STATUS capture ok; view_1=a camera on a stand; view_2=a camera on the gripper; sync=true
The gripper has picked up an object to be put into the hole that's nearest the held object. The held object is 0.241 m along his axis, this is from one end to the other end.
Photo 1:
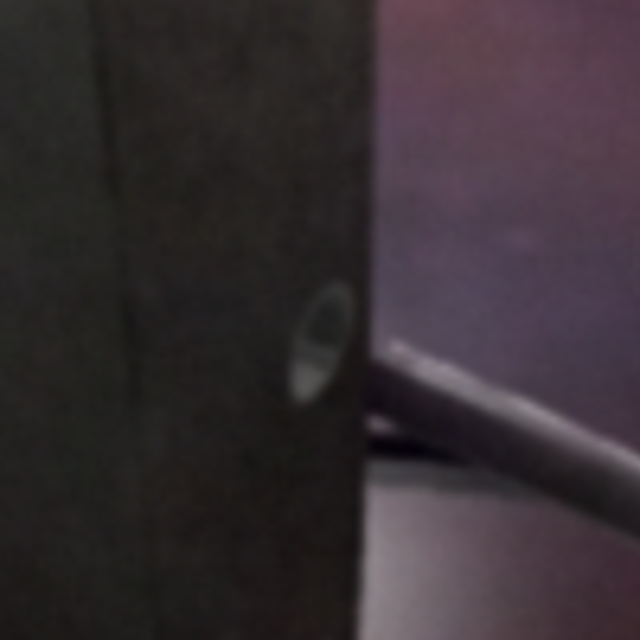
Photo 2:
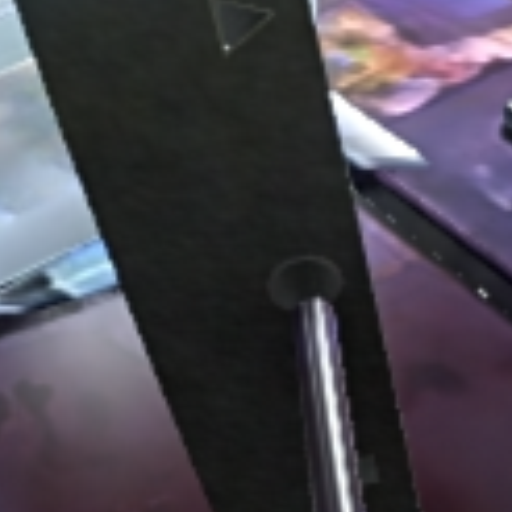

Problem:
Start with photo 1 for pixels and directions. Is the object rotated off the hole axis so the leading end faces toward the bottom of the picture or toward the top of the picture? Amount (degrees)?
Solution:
Up, 4 degrees
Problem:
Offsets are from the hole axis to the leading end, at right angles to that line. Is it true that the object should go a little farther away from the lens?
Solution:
No
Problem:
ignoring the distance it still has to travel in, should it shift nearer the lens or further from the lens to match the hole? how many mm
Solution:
nearer the lens, 1.5 mm
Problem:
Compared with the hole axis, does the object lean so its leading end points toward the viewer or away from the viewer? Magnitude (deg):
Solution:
Toward, 2 degrees
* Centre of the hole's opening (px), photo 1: (320, 344)
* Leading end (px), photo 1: (377, 377)
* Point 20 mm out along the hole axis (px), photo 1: (491, 405)
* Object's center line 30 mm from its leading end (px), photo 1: (633, 493)
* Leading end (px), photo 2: (312, 313)
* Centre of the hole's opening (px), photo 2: (305, 284)
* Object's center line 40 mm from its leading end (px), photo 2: (341, 477)
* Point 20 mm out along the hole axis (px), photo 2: (319, 351)
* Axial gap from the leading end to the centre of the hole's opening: 6.7 mm
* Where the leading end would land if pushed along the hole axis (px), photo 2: (308, 292)
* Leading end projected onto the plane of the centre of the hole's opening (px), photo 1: (321, 358)
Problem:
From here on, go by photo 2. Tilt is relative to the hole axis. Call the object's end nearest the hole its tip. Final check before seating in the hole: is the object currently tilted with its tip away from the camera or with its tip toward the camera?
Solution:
It is tilted with its tip 4° toward the camera.
